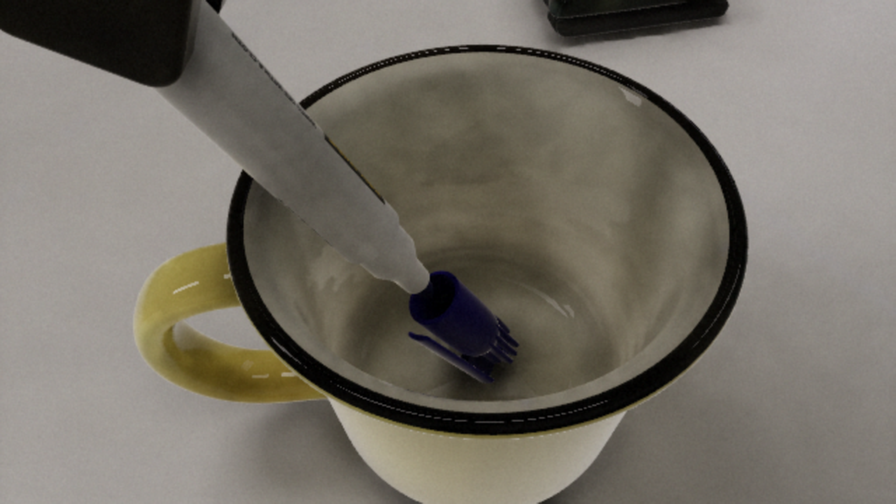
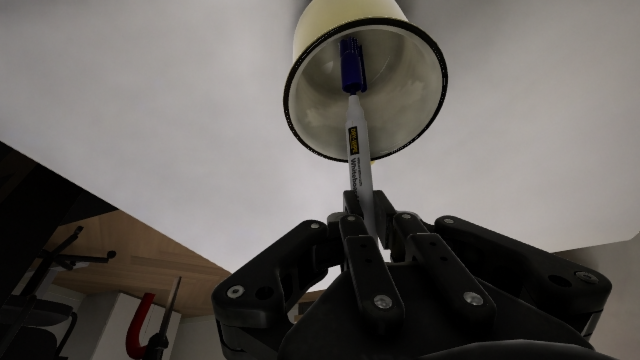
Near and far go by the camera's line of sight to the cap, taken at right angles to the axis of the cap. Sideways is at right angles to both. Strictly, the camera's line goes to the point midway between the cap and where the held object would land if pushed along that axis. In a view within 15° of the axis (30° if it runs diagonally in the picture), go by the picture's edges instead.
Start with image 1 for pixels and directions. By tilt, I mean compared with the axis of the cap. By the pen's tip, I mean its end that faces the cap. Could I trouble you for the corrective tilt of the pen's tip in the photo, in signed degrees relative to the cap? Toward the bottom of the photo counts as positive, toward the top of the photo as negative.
-4°
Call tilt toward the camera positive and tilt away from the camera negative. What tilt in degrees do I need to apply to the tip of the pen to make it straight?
+2°
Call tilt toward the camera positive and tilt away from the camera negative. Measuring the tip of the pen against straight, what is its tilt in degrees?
-2°
